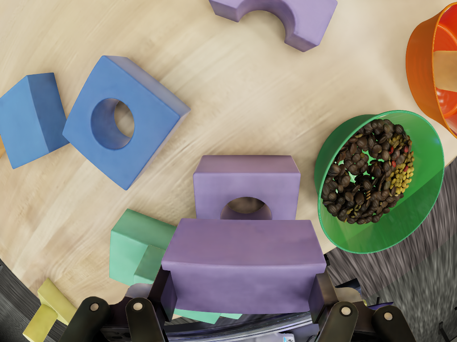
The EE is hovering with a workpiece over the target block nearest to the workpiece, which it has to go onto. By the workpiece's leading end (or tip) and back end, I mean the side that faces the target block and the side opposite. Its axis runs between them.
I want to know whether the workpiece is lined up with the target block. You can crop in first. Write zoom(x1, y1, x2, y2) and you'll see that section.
zoom(130, 120, 340, 330)
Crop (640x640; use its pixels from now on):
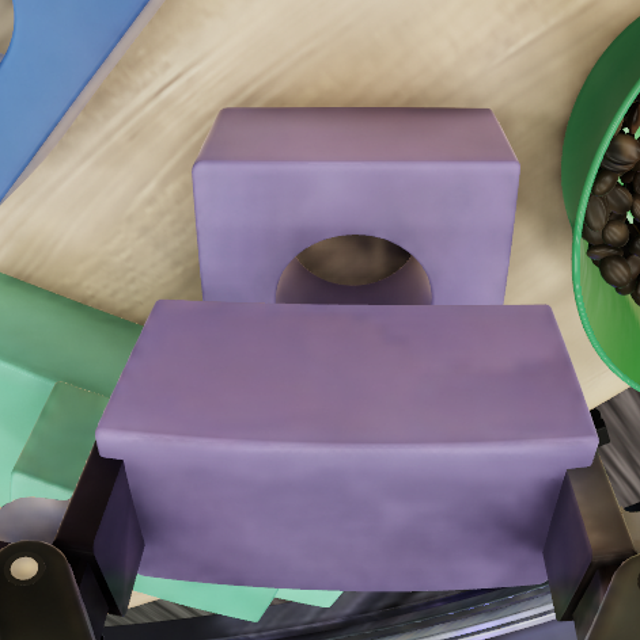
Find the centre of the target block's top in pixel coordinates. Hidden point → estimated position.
(353, 304)
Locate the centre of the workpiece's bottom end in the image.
(350, 380)
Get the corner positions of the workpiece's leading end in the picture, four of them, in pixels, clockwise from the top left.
(152, 295), (551, 300), (521, 444), (176, 438)
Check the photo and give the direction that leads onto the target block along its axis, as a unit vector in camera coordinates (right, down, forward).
[0.06, -0.38, 0.92]
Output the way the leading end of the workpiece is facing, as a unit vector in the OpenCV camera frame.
[0.07, -0.38, 0.92]
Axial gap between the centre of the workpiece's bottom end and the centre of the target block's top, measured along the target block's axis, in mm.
36.0 mm
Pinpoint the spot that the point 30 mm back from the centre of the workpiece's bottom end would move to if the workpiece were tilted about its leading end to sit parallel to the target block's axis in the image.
(349, 491)
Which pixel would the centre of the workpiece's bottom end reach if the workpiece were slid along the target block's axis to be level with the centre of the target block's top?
(350, 286)
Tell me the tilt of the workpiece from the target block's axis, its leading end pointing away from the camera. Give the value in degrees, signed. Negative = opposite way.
0
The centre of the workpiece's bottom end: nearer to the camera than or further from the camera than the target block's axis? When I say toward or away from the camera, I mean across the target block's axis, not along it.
nearer
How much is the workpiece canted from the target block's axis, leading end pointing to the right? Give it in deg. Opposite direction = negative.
1
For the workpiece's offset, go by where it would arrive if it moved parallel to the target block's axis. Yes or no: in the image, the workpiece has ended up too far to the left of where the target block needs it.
Yes
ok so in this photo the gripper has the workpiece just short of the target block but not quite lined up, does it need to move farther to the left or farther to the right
farther to the right
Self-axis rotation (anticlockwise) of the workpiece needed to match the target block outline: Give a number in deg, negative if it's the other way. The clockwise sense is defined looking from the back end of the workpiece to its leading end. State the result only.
0
